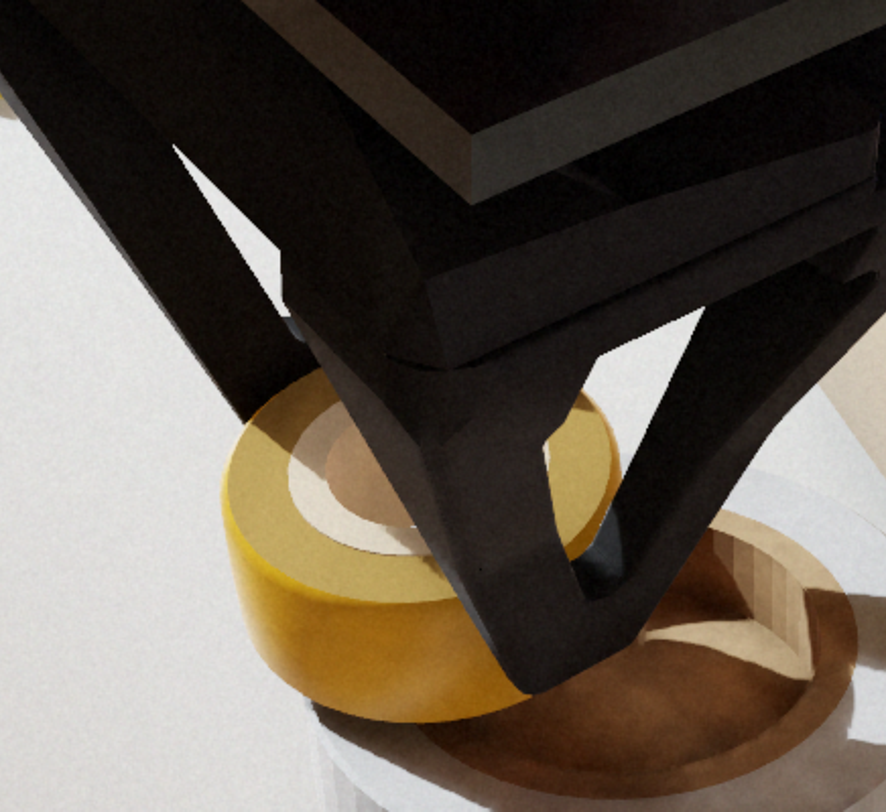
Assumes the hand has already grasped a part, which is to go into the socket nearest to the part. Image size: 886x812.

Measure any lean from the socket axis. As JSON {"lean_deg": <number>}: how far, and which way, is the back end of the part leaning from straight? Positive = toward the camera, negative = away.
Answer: {"lean_deg": 7}
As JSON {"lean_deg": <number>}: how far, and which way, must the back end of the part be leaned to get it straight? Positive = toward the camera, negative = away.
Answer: {"lean_deg": -7}
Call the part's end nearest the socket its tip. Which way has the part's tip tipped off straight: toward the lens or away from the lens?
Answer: Away from the lens, by 7°.
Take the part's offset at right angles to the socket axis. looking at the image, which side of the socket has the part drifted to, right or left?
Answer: left
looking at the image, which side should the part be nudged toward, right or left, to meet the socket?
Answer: right
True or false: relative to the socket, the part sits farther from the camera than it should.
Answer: True
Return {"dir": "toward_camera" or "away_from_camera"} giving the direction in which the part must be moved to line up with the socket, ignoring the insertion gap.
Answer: {"dir": "toward_camera"}
